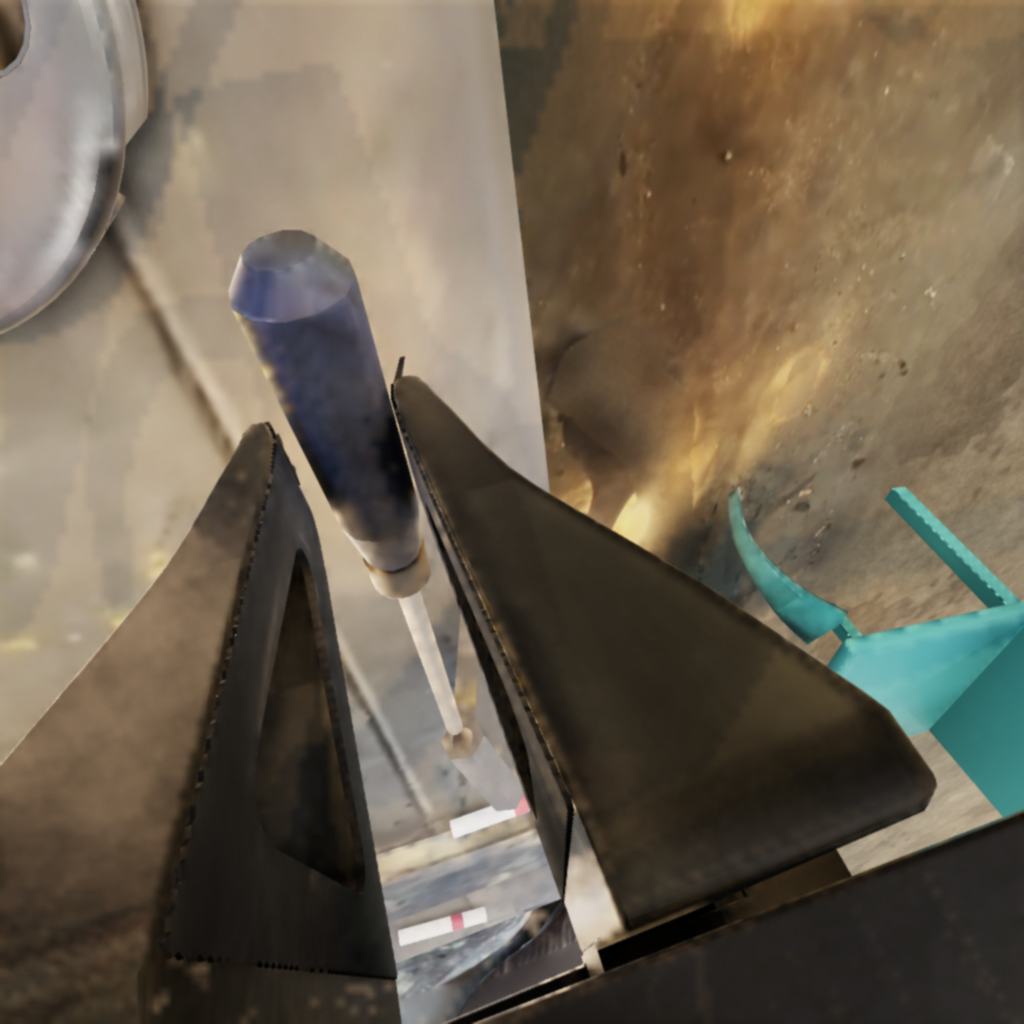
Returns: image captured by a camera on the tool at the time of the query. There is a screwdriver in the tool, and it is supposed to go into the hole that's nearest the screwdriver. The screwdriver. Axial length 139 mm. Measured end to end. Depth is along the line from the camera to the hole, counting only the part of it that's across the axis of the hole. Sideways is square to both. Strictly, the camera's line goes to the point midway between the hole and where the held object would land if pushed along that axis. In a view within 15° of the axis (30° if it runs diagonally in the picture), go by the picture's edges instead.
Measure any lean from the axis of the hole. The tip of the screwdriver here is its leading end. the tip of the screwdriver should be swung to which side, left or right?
right
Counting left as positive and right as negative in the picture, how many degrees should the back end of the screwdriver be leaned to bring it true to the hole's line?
7°
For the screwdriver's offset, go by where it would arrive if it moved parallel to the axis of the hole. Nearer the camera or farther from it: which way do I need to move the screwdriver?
Farther from it.
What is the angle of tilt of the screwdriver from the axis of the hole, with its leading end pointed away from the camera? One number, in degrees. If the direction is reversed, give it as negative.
12
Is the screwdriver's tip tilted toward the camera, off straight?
No.
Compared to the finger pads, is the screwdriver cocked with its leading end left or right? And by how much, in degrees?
0 deg
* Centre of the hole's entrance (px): (462, 738)
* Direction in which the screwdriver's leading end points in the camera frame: [0.06, 0.62, 0.78]
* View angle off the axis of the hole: 32 deg
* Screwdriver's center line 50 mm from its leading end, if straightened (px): (376, 631)
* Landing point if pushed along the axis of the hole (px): (468, 744)
